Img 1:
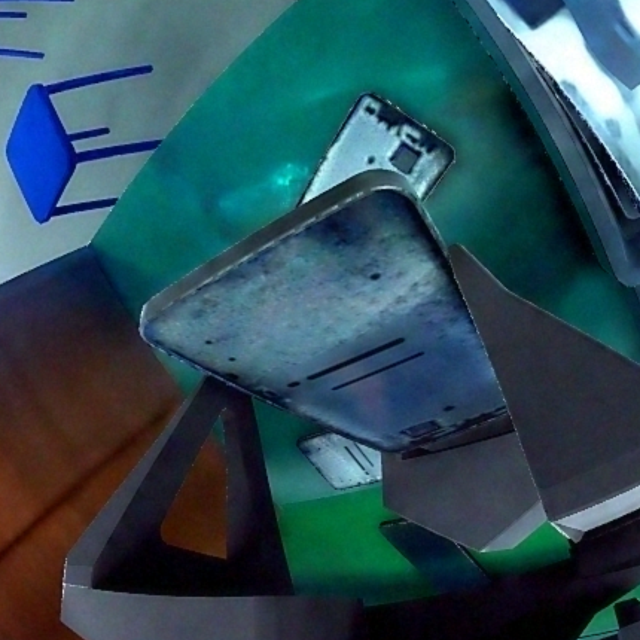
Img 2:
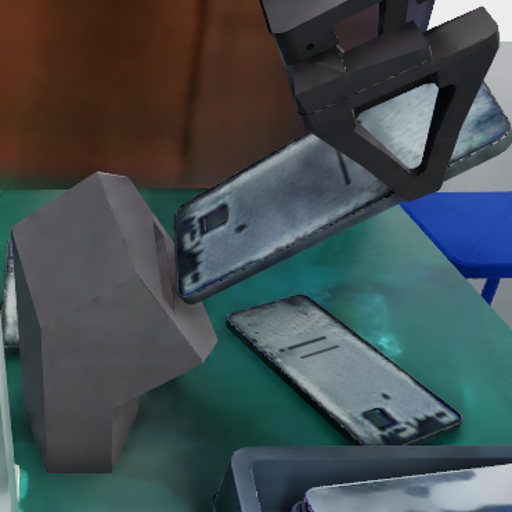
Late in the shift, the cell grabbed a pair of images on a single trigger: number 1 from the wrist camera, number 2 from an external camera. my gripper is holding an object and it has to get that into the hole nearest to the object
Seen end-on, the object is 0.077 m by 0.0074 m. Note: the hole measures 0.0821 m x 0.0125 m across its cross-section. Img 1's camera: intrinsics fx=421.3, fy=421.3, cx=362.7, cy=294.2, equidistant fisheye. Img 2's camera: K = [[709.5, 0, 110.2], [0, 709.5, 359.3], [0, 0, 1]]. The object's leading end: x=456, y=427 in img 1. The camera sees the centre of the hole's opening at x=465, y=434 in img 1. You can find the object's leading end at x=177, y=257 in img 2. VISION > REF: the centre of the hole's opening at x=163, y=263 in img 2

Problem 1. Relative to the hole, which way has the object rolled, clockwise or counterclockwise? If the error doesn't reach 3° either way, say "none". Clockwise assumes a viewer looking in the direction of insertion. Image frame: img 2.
Counterclockwise

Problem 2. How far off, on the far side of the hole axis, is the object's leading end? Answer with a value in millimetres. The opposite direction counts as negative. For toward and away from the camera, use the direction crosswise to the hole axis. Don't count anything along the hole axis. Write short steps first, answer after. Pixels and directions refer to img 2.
Img 2: leading end at x=177, y=257, hole at x=163, y=263
Img 1: leading end at x=456, y=427, hole at x=465, y=434
Let g be the gap along the axis, d the offset away from img 2's camera, and s the offset downward in img 2
s ≈ 1.1 mm
In img 2 it looks 8.6 mm out along the axis: 0.98 g + 0.21 d = 8.6
In img 1 it looks 6.0 mm out along the axis: 0.46 g + 0.87 d + 0.16 s = 6.0
Solving: g = 8.3 mm, d = 2.3 mm
=> 2.3

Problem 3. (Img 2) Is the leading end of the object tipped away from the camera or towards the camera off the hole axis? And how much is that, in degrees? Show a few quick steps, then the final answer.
If it were straight, the object would be seen about 79° from end-on
It's seen about 70° from end-on
Its back end leans 79 - 70 = 9° towards the camera, so its leading end points away from the camera
=> Away, 9°

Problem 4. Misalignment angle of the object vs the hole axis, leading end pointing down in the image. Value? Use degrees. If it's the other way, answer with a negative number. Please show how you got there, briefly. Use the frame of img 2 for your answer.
Leading end at x=177, y=257
50 mm back along its center line: x=259, y=213
If it were straight, that would be at x=260, y=209
The difference has a component of 2.5 px down in the image
At about 1.93 px/mm, that's 2.5 / 1.93 = 1.3 mm
Its back end leans asin(1.3 / 50) = 1° that way, so its leading end points up in the image
=> -1
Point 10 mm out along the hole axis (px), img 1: x=457, y=430
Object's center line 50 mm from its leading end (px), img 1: x=423, y=402
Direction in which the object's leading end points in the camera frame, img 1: [0.46, 0.48, 0.75]
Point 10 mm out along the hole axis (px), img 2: x=179, y=254
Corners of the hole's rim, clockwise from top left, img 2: x=152, y=220, x=163, y=236, x=175, y=312, x=162, y=295
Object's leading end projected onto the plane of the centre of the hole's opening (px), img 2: x=165, y=264
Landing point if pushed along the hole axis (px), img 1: x=462, y=431

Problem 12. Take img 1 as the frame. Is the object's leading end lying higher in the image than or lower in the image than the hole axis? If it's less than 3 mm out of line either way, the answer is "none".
none
